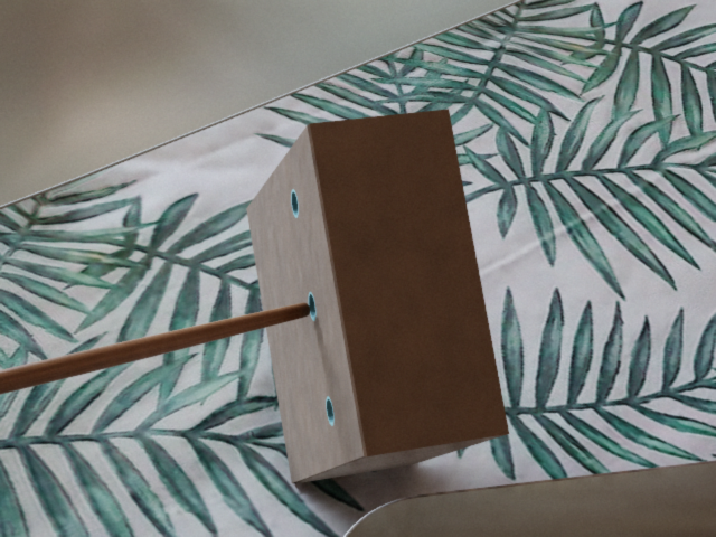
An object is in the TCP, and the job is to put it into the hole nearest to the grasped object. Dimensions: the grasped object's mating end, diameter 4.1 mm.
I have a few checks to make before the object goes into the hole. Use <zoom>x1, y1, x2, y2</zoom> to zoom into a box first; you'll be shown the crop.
<zoom>220, 220, 350, 350</zoom>
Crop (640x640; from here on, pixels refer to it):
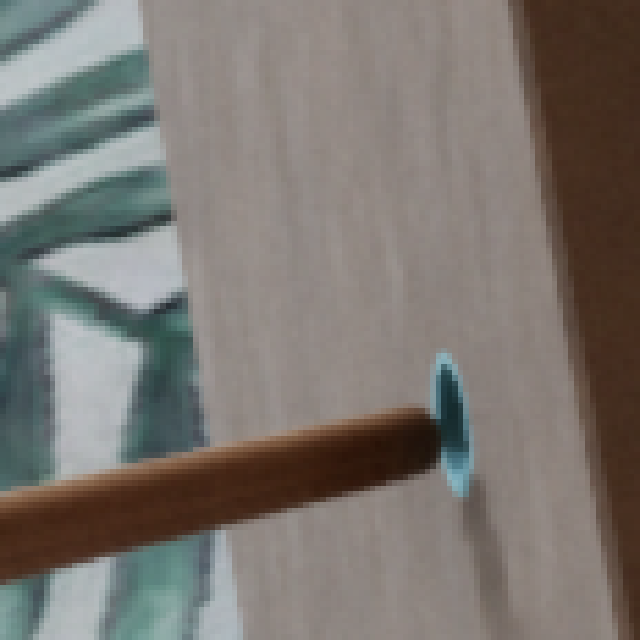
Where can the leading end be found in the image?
(434, 435)
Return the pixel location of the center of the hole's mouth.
(452, 424)
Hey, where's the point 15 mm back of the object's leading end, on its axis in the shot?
(168, 499)
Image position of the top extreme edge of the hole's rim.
(444, 364)
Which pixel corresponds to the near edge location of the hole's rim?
(466, 422)
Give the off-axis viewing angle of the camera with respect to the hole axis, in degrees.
77°
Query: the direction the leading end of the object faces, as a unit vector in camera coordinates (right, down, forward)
[0.88, -0.20, 0.43]
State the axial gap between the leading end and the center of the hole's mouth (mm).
1 mm
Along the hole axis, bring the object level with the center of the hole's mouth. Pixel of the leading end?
(454, 432)
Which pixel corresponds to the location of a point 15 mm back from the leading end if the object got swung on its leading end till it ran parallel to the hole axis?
(147, 474)
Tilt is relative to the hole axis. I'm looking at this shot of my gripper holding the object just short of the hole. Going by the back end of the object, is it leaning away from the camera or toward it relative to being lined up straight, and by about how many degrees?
Toward the camera, 11°
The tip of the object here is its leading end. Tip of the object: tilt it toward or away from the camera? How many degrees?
Toward, 11°
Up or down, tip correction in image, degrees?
Down 5°
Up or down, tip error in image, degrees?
Up 5°
